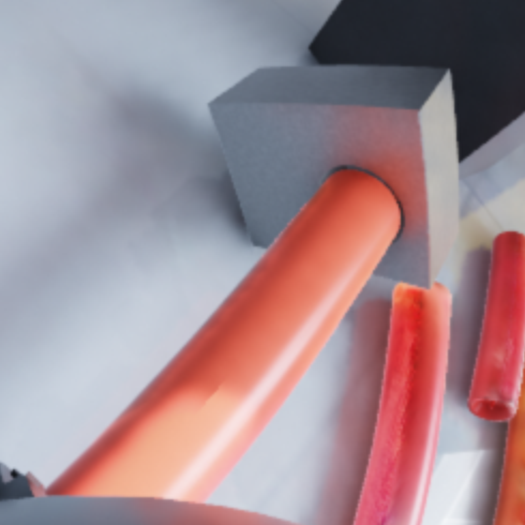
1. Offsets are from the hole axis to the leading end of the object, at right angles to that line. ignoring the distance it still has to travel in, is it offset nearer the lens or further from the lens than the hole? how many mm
nearer the lens, 2.0 mm
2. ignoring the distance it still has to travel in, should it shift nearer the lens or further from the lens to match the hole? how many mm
further from the lens, 2.0 mm
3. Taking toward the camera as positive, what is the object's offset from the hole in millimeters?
2.0 mm
